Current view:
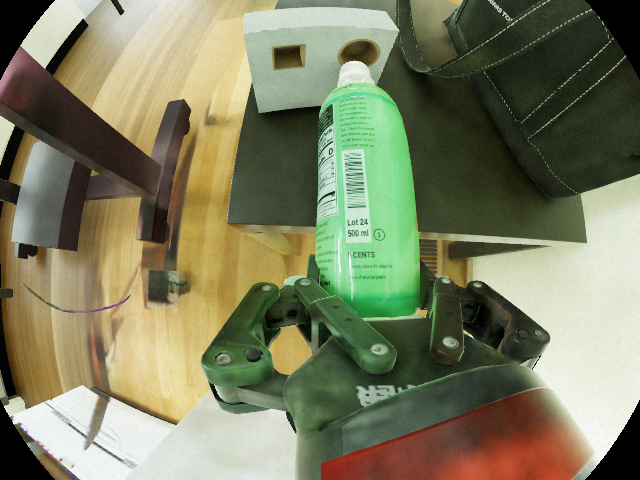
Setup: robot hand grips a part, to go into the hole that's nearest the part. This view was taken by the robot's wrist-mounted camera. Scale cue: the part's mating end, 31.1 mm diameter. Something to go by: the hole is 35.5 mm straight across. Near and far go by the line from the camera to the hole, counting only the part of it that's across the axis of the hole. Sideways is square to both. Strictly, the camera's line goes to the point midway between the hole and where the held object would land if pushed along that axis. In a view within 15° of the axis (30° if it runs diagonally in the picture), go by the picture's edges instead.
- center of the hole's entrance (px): (359, 55)
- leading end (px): (354, 70)
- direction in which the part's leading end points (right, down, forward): [0.01, -0.98, 0.17]
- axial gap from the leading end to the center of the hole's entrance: 11.6 mm
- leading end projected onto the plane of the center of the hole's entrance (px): (351, 62)
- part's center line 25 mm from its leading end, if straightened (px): (361, 89)
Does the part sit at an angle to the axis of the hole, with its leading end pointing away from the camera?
yes
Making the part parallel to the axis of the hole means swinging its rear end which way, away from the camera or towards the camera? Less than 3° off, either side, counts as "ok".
away
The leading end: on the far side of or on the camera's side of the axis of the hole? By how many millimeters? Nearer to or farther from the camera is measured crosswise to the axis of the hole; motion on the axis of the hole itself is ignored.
6.6 mm to the far side
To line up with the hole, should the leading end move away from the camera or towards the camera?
towards
